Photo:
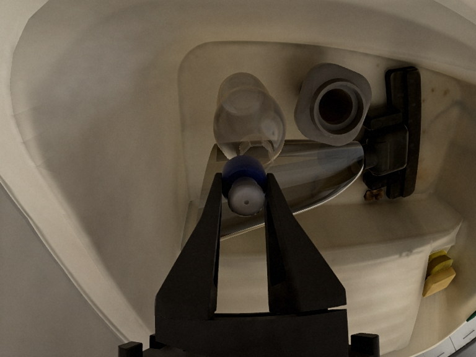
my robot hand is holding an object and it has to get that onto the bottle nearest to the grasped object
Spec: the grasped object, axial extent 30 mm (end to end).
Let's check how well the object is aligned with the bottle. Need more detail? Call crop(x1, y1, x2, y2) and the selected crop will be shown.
crop(190, 120, 290, 220)
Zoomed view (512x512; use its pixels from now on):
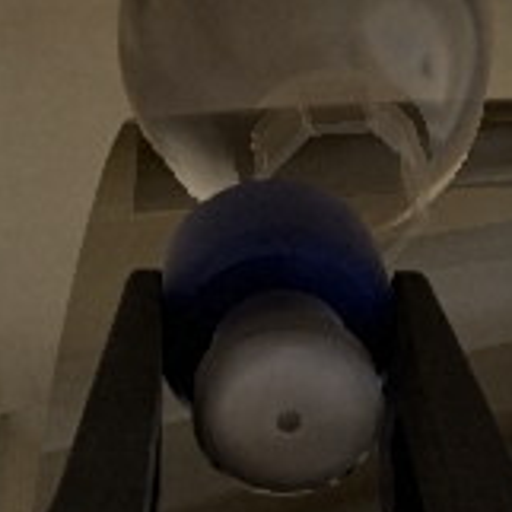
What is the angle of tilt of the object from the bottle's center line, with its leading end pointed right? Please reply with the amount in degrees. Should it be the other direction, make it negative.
-1
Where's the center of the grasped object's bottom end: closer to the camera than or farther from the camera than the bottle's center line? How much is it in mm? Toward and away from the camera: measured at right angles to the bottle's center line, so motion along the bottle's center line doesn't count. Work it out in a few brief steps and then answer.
Leading end at (271, 285), bottle at (344, 200)
Gap along the axis ≈ 3.3 mm
Pushed straight on, it lands at (269, 271)
Its miss has a component of 57.9 px farther from the camera
Scale that way ≈ 7.5 px/mm
Offset = 57.9 / 7.5 = 7.7 mm
Answer: 7.7 mm farther
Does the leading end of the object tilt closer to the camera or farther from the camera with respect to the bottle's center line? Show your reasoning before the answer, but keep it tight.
If it were straight, the object would be seen about 31° from end-on
It's seen about 26° from end-on
Its rear end leans 31 - 26 = 5° closer to the camera, so its leading end points farther from the camera
Answer: Farther
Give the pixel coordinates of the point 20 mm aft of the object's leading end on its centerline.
(282, 370)
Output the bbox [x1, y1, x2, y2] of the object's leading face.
[157, 179, 383, 383]
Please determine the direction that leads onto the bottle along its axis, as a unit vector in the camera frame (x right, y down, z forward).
[-0.04, -0.52, 0.85]
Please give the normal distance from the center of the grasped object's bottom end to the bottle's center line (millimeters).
12.5
